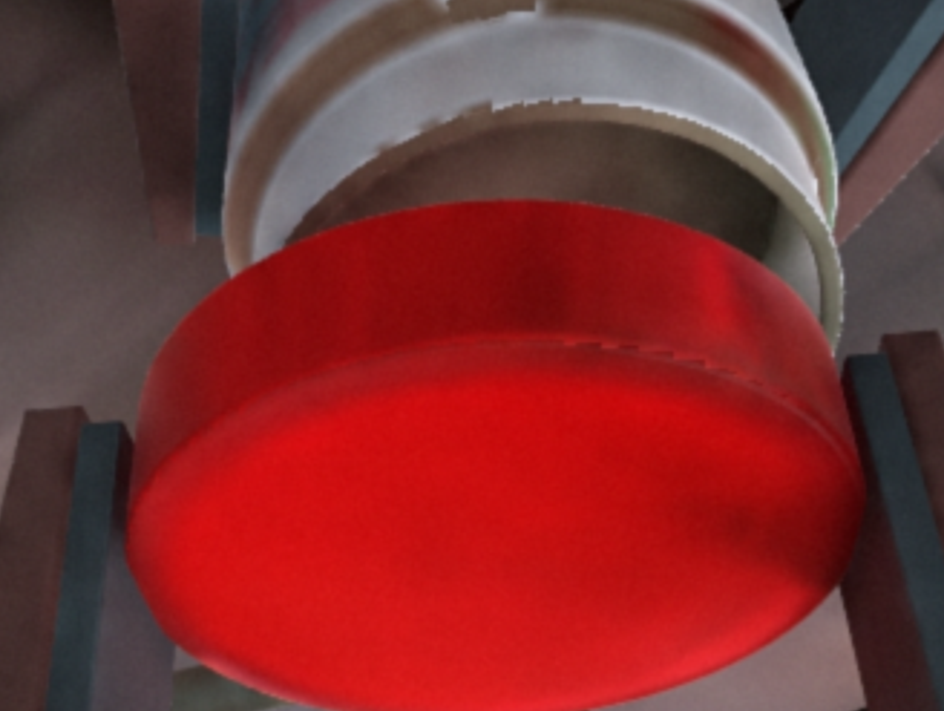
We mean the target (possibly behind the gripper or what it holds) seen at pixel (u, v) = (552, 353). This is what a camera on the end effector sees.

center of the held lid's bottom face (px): (492, 438)
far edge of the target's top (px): (572, 540)
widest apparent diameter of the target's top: 598 px
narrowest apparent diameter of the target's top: 434 px
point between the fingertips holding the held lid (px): (490, 418)
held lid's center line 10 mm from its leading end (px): (500, 543)
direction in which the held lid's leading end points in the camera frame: [-0.08, -0.80, 0.59]
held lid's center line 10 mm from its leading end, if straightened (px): (503, 532)
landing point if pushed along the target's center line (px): (484, 360)
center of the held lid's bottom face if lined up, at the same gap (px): (564, 430)
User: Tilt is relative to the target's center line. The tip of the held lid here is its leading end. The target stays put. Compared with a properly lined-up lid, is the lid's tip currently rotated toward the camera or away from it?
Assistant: The tip is rotated 8° toward the camera.
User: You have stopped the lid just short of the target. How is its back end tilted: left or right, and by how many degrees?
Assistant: Left, 2°
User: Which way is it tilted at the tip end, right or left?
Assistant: right
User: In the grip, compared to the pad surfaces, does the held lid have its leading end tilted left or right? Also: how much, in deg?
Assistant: 0°
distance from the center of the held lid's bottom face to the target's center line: 5.9 mm
